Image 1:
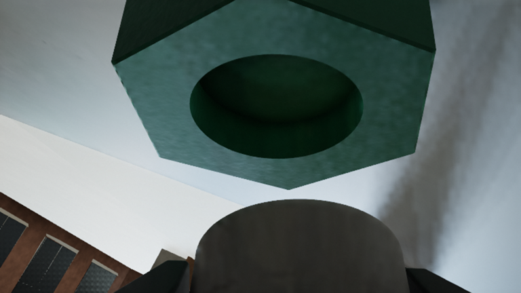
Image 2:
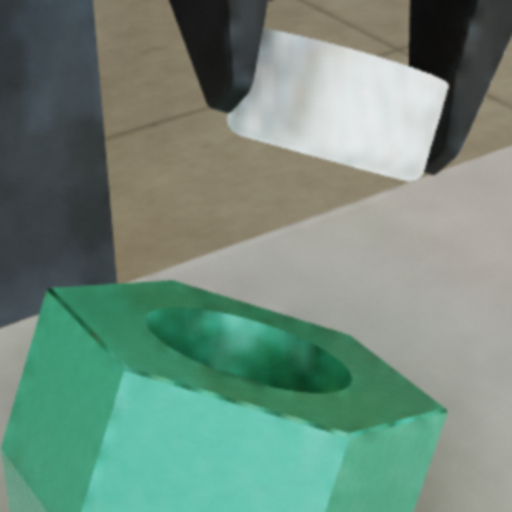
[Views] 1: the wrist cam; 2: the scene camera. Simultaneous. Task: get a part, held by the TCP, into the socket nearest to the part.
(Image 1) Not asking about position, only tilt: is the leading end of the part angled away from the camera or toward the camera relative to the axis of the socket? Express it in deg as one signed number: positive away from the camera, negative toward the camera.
+9
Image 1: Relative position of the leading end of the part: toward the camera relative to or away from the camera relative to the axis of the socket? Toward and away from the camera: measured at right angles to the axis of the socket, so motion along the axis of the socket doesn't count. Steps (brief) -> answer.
Image 1: leading end at [298, 252], socket at [276, 113]
Image 2: leading end at [324, 158], socket at [251, 349]
Let g be the gap along the axis, d the offset away from image 1's camera, and s the offset to the right in image 1
s ≈ 5.5 mm
In image 1 it looks 25.9 mm out along the axis: 0.81 g + 0.58 d - 0.01 s = 25.9
In image 2 it looks 37.7 mm out along the axis: 0.96 g - 0.24 d + 0.11 s = 37.7
Solving: g = 36.9 mm, d = -6.8 mm
So: Toward
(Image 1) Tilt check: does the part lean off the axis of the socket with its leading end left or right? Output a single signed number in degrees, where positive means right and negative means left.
-1
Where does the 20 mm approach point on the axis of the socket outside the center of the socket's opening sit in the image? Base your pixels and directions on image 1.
[272, 189]
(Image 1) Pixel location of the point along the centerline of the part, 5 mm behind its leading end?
[298, 277]
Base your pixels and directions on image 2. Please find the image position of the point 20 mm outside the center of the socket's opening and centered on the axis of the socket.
[284, 248]
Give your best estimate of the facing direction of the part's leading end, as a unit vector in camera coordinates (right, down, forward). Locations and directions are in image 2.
[-0.26, 0.96, 0.05]
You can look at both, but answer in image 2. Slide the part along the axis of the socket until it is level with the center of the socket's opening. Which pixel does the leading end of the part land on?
[265, 341]
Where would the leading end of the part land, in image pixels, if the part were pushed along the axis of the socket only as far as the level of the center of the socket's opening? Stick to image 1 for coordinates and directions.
[301, 96]
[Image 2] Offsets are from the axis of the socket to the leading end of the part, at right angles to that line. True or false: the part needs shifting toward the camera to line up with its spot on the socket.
True
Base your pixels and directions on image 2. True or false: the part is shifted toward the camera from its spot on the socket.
False
